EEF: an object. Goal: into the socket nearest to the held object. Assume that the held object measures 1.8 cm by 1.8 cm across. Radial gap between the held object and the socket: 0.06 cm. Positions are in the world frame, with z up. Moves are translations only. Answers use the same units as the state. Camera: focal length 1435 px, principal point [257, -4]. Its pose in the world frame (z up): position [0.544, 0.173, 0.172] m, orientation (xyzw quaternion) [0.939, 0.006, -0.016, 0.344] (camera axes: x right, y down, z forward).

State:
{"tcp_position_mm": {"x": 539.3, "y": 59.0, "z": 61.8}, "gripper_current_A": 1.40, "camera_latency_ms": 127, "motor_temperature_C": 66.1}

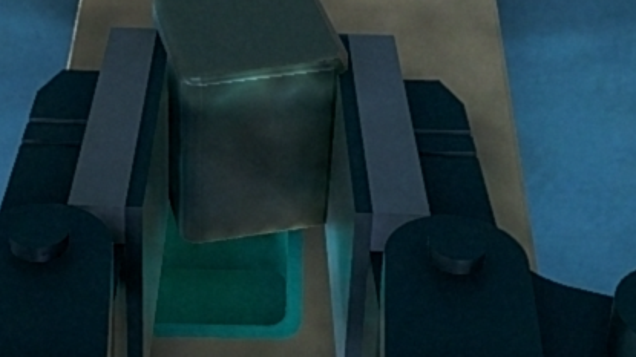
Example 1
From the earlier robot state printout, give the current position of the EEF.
{"x": 539.3, "y": 59.0, "z": 61.8}
